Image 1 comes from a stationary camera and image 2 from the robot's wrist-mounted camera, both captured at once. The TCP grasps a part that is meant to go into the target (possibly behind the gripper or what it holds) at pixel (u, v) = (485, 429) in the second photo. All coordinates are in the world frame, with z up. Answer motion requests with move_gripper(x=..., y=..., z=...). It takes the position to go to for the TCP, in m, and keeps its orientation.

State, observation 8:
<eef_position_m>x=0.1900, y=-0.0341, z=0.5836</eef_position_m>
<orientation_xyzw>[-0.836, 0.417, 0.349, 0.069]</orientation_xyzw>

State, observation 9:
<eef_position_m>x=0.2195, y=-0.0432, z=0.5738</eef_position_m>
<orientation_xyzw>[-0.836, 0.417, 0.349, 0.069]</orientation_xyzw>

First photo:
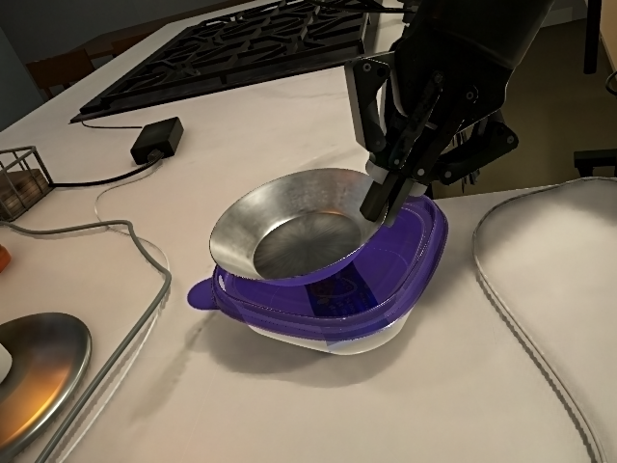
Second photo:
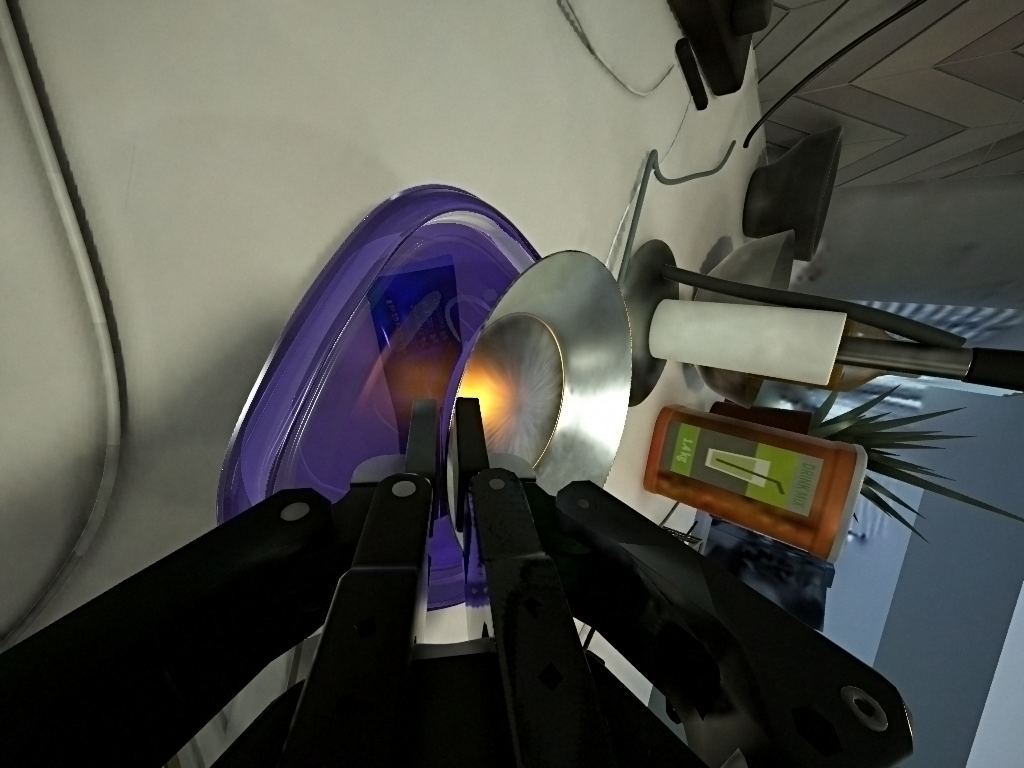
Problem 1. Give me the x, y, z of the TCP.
x=0.2195, y=-0.0432, z=0.5738
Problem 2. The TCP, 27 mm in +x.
move_gripper(x=0.2465, y=-0.0432, z=0.5738)
